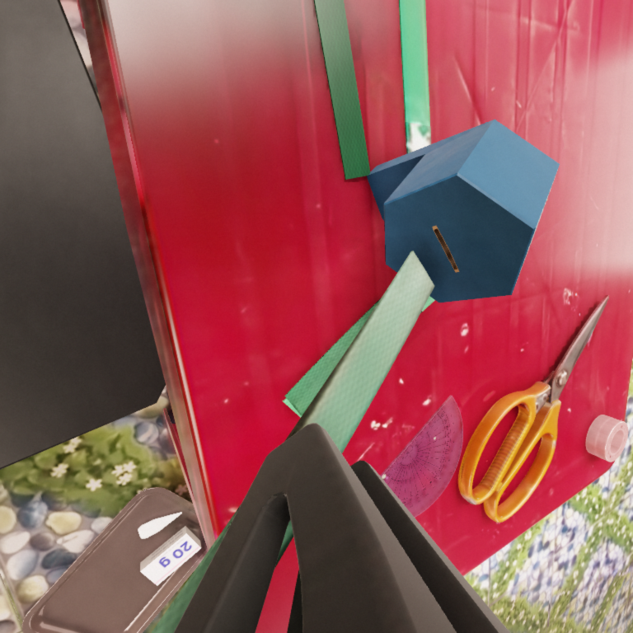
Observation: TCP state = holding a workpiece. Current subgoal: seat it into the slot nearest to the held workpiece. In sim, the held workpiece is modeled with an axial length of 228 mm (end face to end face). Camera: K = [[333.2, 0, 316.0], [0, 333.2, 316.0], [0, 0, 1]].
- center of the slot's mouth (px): x=446, y=249
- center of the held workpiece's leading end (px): x=424, y=268
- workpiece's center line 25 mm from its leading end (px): x=392, y=318
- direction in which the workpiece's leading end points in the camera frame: [0.55, -0.68, 0.49]
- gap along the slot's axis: 10.6 mm
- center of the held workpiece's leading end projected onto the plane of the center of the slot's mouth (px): x=435, y=249
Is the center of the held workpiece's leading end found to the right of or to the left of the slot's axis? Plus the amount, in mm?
3.2 mm left
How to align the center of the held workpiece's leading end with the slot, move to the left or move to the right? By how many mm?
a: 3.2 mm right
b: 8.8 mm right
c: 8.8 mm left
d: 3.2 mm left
a
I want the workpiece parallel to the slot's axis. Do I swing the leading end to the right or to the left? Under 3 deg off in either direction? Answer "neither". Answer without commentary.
neither
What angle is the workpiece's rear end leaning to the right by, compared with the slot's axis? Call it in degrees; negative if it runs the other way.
-1
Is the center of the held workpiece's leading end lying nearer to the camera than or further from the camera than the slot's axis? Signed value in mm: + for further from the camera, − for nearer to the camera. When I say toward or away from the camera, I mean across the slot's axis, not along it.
2.2
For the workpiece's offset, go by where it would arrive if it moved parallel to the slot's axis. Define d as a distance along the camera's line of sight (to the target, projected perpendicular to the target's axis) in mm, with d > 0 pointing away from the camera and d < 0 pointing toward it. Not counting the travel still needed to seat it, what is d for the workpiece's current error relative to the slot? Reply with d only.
2.2
